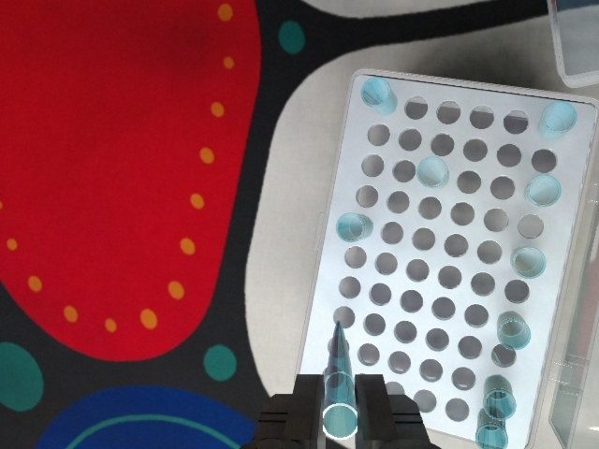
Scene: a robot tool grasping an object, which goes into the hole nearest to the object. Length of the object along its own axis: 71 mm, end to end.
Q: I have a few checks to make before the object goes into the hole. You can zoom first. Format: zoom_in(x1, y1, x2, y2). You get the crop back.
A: zoom_in(290, 250, 390, 350)
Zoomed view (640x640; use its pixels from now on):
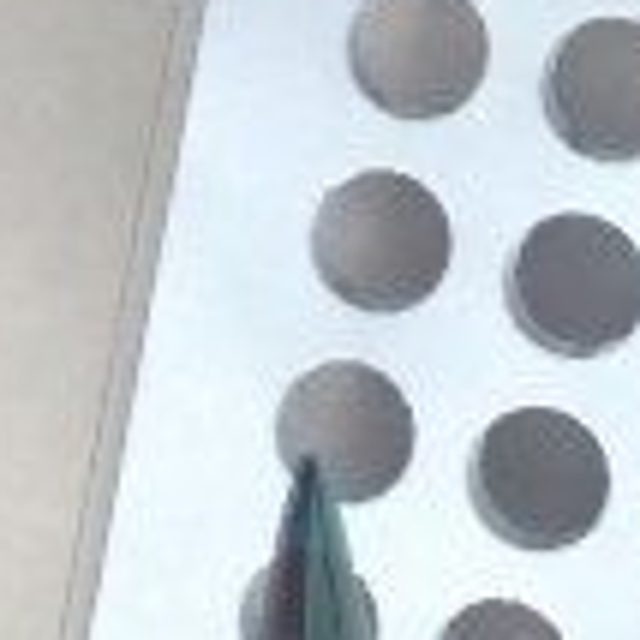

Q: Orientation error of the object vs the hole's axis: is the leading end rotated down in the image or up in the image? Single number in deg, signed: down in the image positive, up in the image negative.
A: -8

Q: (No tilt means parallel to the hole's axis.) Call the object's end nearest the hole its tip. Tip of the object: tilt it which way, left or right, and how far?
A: 12° to the right

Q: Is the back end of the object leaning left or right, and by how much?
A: Right, 12°

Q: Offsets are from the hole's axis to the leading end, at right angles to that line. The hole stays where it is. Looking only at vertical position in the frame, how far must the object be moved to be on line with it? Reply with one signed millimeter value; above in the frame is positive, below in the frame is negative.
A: +1.7 mm

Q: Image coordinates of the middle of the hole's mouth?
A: (344, 431)

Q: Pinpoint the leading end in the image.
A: (310, 465)

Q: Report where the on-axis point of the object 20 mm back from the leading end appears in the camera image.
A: (312, 596)

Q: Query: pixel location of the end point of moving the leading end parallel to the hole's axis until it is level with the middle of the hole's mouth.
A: (314, 462)
